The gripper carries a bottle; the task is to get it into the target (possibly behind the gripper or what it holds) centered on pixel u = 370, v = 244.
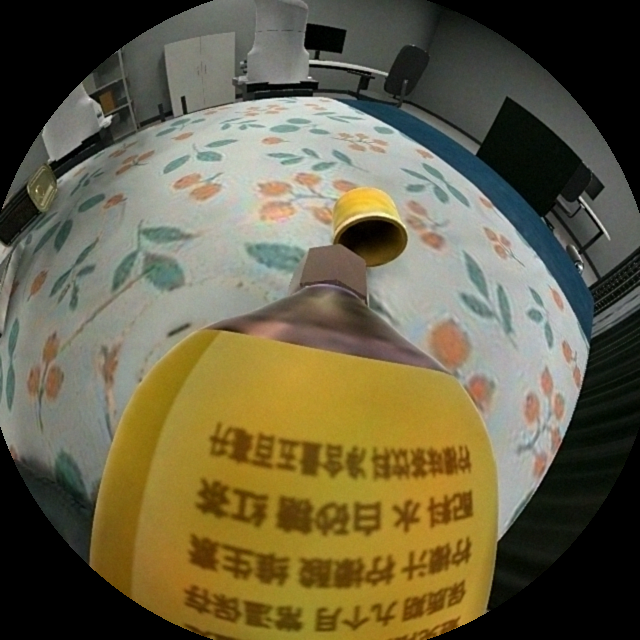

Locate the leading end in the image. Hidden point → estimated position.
(332, 275)

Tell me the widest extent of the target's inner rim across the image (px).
66

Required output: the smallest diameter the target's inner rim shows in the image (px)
45

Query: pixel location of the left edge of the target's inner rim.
(337, 248)

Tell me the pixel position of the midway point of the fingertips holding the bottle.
(275, 631)

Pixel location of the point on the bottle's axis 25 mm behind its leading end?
(324, 329)

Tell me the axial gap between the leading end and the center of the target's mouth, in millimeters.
17.7

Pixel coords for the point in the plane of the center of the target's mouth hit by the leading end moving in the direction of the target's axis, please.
(329, 240)

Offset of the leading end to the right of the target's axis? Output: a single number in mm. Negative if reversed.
-16.5

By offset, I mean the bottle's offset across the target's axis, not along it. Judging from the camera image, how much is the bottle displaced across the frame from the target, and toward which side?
16.5 mm toward the left

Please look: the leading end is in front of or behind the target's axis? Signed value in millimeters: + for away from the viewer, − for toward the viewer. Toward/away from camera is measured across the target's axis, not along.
-5.8

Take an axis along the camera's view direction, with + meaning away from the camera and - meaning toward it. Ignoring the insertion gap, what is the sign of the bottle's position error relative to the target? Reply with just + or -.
-

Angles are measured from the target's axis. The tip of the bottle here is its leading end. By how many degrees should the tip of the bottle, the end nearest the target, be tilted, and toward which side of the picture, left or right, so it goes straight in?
5° to the left

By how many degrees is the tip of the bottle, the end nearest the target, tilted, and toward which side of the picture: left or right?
5° to the right

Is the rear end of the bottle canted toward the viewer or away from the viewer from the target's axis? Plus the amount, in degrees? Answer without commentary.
18° toward

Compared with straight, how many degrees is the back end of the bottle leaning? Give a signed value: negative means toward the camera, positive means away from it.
-18°
